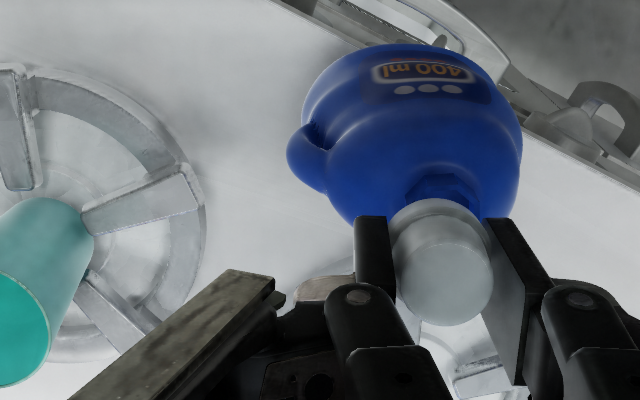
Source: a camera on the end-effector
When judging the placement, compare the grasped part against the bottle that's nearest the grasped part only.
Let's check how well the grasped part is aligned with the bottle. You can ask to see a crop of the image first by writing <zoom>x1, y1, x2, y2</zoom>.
<zoom>310, 140, 520, 350</zoom>
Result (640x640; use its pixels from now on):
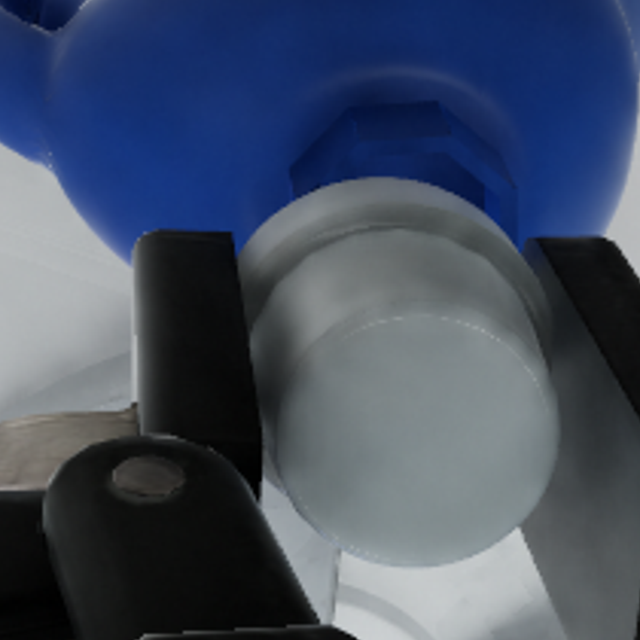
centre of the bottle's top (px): (408, 240)
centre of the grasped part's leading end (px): (374, 333)
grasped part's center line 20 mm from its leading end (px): (409, 421)
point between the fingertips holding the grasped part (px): (366, 350)
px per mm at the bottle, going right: 12.0
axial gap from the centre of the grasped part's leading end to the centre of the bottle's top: 18.5 mm
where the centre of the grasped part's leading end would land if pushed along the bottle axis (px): (345, 234)
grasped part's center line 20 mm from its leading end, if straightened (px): (413, 465)
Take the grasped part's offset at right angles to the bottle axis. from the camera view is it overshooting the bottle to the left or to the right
to the left
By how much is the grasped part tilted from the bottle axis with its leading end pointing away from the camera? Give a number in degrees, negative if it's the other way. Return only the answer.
9.4
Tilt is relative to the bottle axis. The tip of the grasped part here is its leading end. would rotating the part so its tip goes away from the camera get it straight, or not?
no
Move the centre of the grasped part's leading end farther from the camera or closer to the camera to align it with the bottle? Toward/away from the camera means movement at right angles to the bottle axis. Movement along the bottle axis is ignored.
farther
